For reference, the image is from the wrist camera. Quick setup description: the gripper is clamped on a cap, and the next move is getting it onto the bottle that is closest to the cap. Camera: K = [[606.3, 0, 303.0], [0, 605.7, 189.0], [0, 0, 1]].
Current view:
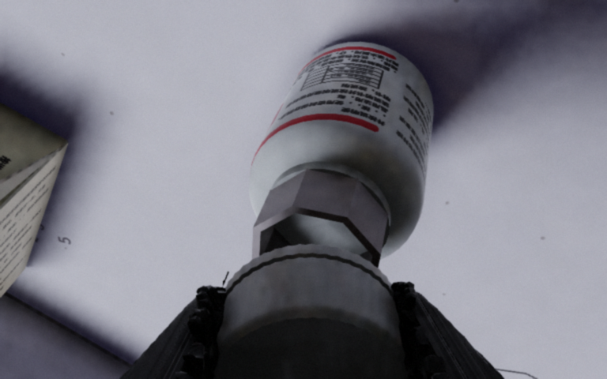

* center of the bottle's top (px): (313, 260)
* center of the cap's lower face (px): (309, 316)
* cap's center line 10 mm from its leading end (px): (309, 361)
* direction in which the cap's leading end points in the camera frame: [0.00, -0.51, 0.86]
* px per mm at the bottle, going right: 5.6
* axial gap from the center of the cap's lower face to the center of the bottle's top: 11.2 mm
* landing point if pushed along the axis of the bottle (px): (322, 269)
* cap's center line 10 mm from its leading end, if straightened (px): (295, 364)
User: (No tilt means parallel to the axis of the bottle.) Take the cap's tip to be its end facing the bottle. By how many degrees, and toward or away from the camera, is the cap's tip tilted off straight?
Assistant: 9 degrees, away from the camera.
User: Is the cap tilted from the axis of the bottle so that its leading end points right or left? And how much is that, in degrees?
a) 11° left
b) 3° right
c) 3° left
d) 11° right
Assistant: a
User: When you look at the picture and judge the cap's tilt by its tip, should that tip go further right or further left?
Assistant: The tip should go further right.
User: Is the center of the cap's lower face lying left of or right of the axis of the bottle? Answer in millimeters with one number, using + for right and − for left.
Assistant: +2.0
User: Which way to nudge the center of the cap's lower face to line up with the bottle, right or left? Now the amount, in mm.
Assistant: left, 2.0 mm
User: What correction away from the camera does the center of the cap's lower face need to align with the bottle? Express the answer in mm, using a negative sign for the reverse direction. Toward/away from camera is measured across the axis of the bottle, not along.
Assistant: -1.5
